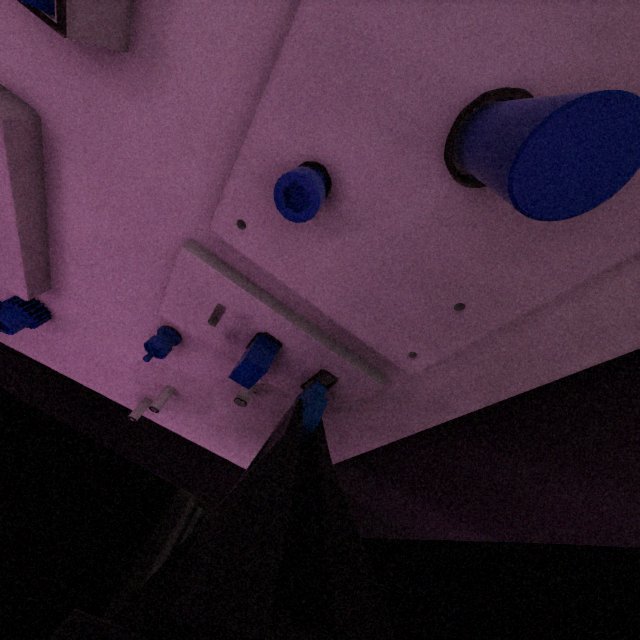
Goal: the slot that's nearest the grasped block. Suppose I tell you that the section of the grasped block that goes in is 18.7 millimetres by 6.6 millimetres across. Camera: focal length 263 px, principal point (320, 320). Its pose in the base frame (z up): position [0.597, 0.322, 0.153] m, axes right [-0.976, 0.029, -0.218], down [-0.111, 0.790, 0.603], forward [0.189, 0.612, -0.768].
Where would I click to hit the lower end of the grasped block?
(311, 391)
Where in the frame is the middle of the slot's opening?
(318, 383)
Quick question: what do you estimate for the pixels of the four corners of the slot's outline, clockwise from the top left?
(302, 387), (323, 371), (336, 379), (314, 394)
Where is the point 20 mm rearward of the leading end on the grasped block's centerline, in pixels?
(303, 421)
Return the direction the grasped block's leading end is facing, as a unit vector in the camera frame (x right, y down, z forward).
[0.17, -0.50, 0.85]
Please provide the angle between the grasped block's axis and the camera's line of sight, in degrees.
47 degrees
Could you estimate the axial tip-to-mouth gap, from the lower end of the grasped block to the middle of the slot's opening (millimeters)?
5.2 mm
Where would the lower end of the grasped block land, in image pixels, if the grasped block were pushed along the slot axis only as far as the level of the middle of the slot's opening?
(313, 383)
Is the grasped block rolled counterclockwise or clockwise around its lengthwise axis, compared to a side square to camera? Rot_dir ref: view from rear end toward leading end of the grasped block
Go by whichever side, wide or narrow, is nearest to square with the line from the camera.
Clockwise
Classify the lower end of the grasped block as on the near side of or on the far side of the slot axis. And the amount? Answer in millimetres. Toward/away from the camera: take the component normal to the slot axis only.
Far side, 1.6 mm
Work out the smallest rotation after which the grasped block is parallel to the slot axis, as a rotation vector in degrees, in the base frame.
[-8, 3, 0]
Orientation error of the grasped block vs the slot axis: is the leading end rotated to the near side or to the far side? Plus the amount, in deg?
Far side, 8 degrees
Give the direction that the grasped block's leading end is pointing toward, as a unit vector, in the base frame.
[0.05, 0.14, -0.99]
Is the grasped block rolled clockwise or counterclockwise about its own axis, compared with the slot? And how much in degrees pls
Clockwise, 2 degrees
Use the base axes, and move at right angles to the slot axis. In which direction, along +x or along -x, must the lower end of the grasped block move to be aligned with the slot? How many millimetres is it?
-x, 3.0 mm
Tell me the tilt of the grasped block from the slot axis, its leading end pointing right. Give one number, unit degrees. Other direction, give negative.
-1
